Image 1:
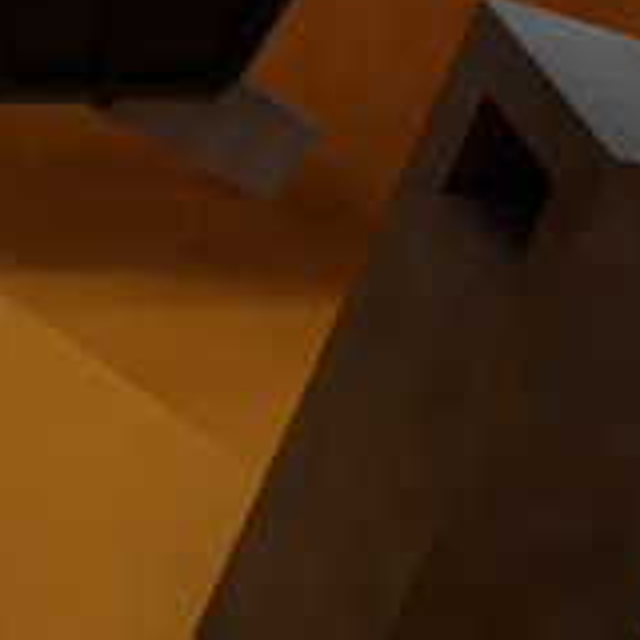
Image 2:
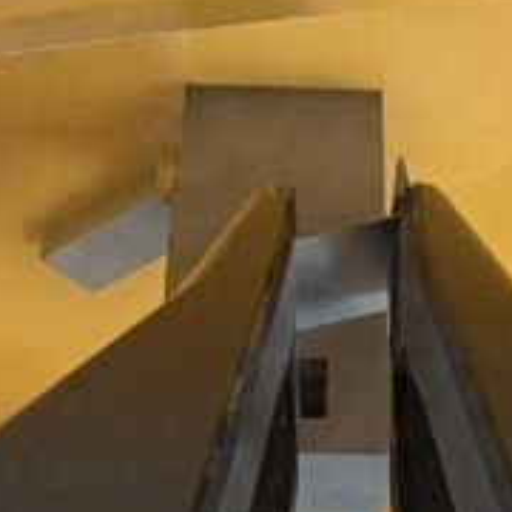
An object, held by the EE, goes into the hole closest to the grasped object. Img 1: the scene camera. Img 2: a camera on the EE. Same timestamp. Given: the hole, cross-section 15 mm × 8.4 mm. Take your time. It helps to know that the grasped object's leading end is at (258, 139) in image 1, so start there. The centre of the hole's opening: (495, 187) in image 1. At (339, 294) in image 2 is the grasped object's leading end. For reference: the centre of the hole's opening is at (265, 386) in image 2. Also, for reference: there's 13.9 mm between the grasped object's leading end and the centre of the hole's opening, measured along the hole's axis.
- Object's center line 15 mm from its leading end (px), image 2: (342, 243)
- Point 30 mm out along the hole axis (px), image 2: (267, 231)
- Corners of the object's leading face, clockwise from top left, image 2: (278, 282), (387, 257), (401, 306), (290, 332)
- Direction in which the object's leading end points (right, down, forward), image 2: [-0.09, 0.32, 0.94]
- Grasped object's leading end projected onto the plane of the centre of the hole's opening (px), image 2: (333, 360)
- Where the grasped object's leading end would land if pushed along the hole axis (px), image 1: (440, 183)
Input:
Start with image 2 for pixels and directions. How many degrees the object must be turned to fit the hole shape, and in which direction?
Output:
15° clockwise
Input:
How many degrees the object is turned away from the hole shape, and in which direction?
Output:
15° counterclockwise
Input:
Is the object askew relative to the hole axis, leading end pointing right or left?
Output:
Right
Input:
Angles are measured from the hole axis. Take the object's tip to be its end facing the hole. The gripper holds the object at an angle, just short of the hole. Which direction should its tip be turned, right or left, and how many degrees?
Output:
Left, 2 degrees
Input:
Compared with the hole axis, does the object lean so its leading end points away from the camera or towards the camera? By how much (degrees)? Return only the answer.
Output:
15 degrees away
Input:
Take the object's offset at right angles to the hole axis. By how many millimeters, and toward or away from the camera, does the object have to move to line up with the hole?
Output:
4 mm toward the camera.
